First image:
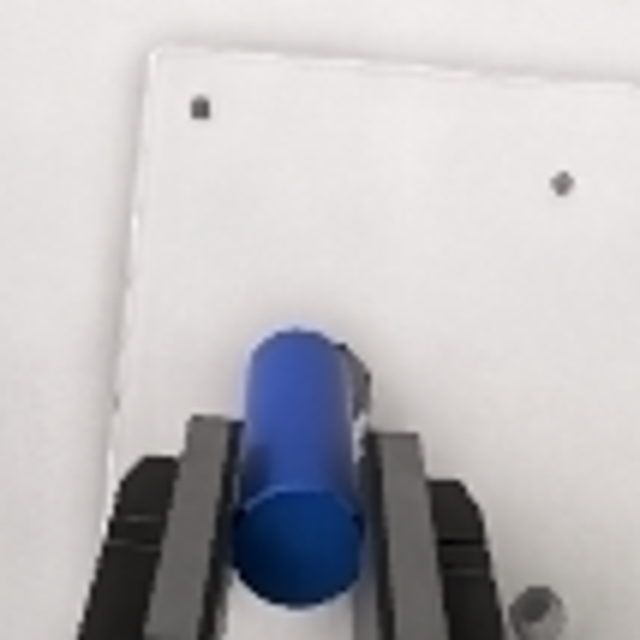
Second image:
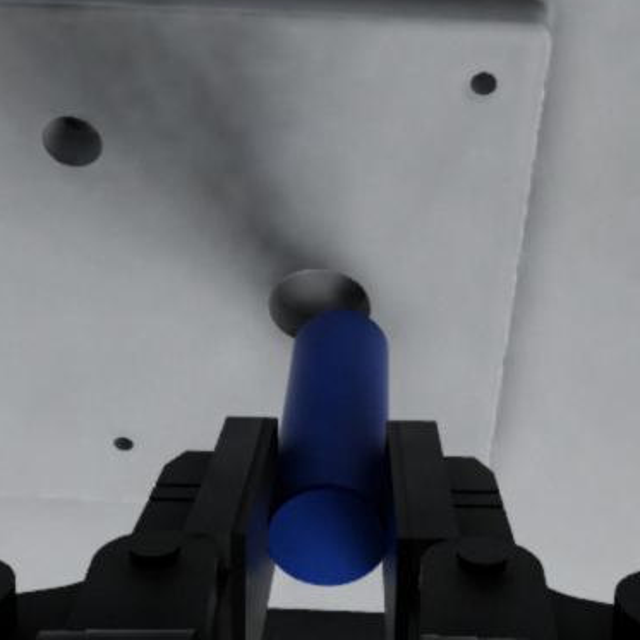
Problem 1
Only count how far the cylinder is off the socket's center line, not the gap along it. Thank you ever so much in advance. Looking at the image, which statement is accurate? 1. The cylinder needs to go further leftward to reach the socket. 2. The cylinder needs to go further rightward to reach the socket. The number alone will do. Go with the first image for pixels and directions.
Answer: 2

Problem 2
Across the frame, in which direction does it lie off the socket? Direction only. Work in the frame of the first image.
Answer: left

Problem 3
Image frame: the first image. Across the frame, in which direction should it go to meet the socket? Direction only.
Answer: right

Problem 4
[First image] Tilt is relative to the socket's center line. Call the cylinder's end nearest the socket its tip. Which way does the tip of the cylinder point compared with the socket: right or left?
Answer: Right

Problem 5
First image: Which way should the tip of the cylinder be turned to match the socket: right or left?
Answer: Left

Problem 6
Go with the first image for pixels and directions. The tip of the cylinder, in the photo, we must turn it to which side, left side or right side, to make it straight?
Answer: left

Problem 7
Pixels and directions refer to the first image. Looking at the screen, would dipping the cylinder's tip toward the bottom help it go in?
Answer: Yes

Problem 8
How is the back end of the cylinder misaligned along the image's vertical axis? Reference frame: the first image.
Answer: Tilted down

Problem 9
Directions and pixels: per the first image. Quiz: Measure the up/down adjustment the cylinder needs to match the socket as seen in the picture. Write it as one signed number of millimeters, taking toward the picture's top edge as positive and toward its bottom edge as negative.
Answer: -3.9 mm

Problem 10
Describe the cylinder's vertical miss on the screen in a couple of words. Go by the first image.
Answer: Too far up

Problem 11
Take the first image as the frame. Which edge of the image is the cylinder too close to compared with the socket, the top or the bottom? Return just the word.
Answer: top
